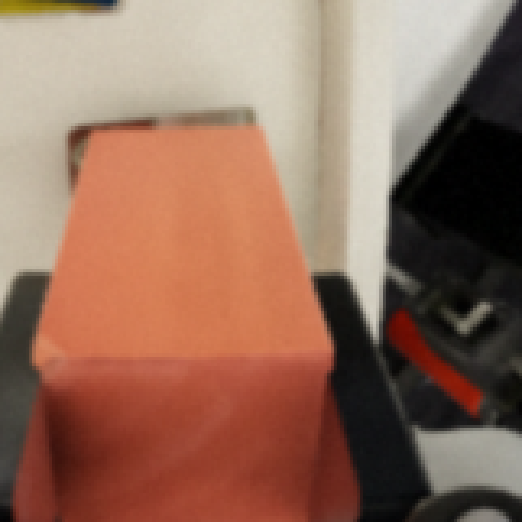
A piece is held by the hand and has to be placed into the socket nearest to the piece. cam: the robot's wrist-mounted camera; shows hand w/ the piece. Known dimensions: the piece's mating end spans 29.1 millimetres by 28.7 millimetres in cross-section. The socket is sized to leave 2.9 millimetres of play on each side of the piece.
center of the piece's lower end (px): (179, 202)
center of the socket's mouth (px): (167, 207)
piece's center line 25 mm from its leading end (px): (182, 282)
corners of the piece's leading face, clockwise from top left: (89, 127), (263, 121), (261, 269), (101, 274)
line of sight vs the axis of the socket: 28°
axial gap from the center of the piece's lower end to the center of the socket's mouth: 7.8 mm
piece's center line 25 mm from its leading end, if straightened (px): (234, 265)
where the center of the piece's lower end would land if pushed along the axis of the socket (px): (165, 187)
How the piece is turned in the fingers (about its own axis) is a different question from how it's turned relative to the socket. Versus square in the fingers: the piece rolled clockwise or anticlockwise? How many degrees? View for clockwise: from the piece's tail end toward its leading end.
2° anticlockwise
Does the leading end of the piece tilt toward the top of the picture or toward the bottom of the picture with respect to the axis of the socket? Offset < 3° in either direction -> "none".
up
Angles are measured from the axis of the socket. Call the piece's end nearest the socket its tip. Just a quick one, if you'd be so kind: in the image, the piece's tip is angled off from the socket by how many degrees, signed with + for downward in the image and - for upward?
-5°
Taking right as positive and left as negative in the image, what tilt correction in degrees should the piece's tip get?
-17°
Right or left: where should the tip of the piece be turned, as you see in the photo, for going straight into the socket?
left
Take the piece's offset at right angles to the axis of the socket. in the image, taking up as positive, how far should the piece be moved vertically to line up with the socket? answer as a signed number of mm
-4.1 mm
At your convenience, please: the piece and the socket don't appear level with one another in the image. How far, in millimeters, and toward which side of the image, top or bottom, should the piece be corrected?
Toward the bottom, 4.1 mm
